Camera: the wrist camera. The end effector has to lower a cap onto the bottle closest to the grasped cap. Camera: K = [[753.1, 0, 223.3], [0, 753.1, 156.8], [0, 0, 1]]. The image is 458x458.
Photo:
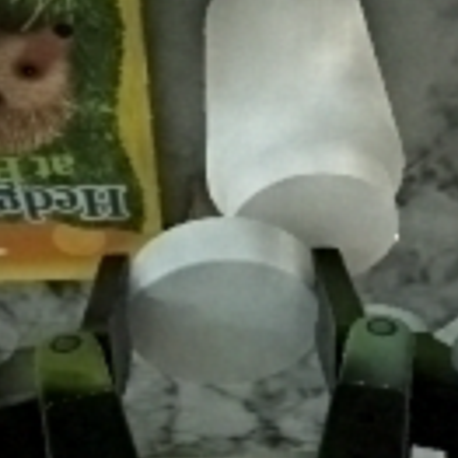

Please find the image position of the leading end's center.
(223, 285)
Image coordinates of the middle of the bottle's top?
(313, 233)
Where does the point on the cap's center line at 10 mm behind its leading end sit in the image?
(224, 317)
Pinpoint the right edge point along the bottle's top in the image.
(399, 226)
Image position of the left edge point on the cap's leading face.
(128, 293)
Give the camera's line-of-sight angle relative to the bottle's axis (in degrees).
49.3 deg
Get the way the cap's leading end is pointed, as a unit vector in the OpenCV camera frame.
[-0.03, -0.63, 0.77]
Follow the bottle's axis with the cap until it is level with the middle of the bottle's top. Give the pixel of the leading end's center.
(222, 269)
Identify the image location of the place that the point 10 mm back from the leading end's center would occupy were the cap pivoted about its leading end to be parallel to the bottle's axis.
(224, 319)
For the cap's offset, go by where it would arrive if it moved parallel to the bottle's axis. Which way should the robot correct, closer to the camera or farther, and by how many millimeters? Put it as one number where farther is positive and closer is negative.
-10.8 mm
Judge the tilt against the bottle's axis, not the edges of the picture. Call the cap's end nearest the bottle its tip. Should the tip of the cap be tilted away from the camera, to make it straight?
No
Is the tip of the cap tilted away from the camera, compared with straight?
Yes
